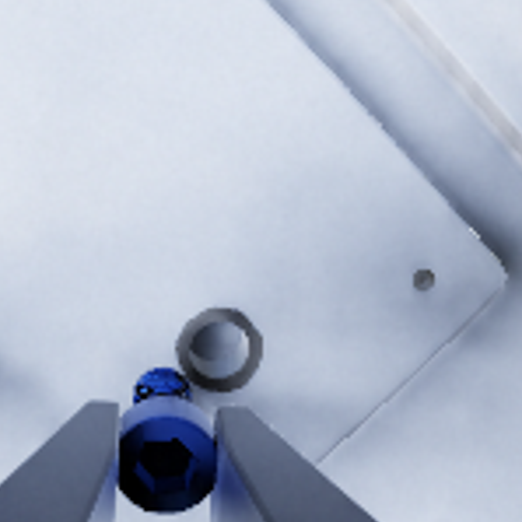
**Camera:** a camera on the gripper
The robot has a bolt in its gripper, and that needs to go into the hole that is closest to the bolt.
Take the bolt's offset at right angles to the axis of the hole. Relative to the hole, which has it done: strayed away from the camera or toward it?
away
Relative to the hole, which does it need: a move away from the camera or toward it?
toward
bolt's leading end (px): (162, 392)
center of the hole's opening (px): (219, 350)
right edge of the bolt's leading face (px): (190, 387)
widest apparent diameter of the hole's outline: 61 px
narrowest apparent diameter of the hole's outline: 57 px
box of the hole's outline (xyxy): [189, 321, 249, 379]
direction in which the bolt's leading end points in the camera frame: [0.00, -0.04, 1.00]
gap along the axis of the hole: 1 mm
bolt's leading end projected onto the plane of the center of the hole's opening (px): (161, 390)
